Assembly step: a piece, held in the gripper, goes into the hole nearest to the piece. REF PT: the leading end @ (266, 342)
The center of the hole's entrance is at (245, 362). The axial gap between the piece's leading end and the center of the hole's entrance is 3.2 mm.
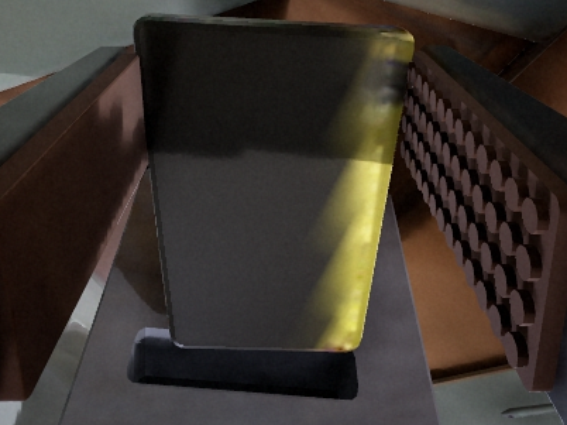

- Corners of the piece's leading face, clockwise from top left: (178, 329), (354, 332), (358, 356), (172, 353)
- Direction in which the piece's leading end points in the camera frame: [-0.04, 0.96, 0.29]
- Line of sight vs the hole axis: 32°
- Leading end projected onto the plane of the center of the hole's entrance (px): (264, 352)
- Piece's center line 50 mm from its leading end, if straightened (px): (302, 149)
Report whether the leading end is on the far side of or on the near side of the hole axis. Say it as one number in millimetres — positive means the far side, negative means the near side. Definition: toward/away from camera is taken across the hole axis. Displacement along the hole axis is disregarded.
3.0
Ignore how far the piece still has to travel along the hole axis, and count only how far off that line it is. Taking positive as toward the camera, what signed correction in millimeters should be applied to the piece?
+3.0 mm
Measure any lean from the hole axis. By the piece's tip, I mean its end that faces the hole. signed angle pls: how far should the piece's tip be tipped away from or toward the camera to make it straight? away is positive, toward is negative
+14°
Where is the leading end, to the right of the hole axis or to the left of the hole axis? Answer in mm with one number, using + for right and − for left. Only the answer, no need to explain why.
3.5
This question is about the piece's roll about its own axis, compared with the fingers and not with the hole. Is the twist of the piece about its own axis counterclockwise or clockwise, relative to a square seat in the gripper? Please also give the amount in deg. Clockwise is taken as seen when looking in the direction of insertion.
0°
